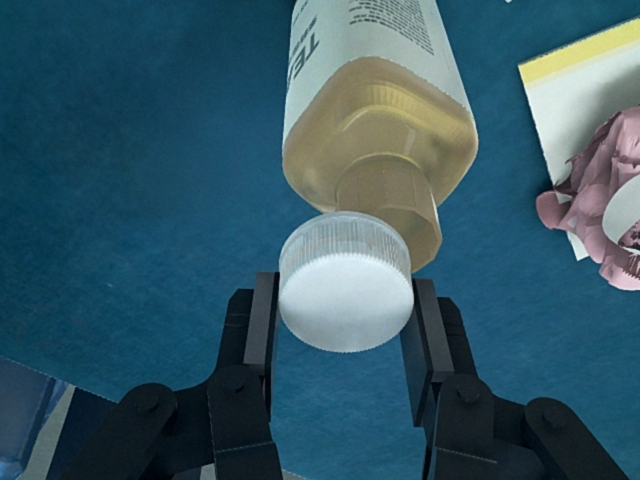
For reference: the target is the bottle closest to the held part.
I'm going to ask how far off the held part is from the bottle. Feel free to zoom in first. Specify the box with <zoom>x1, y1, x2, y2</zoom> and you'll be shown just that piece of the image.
<zoom>130, 80, 500, 450</zoom>
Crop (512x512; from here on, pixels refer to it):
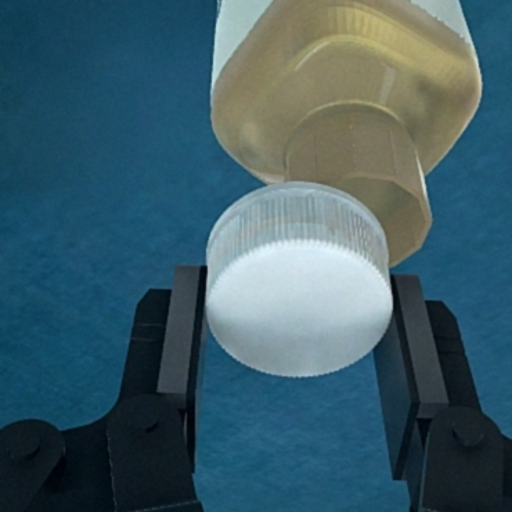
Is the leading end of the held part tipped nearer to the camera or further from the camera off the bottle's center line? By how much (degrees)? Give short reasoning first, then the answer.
If it were straight, the held part would be seen about 47° from end-on
It's seen about 39° from end-on
Its back end leans 47 - 39 = 8° nearer to the camera, so its leading end points further from the camera
Final answer: Further, 8°
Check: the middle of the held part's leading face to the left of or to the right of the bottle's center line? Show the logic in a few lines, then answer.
Leading end at (296, 255), bottle at (357, 226)
Gap along the axis ≈ 9.5 mm
Pushed straight on, it lands at (295, 223)
Its miss has a component of 62.3 px to the left
Scale that way ≈ 4.57 px/mm
Offset = 62.3 / 4.57 = 13.6 mm
Final answer: Left
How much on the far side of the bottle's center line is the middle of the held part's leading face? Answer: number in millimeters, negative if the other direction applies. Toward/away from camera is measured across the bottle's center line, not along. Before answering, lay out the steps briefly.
Leading end at (296, 255), bottle at (357, 226)
Gap along the axis ≈ 9.5 mm
Pushed straight on, it lands at (295, 223)
Its miss has a component of 7.5 px nearer to the camera
Scale that way ≈ 3.2 px/mm
Offset = 7.5 / 3.2 = 2.3 mm
Final answer: -2.3
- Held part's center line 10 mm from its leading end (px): (297, 286)
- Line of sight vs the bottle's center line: 46°
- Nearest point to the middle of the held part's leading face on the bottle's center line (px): (361, 258)
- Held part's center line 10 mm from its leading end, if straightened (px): (297, 292)
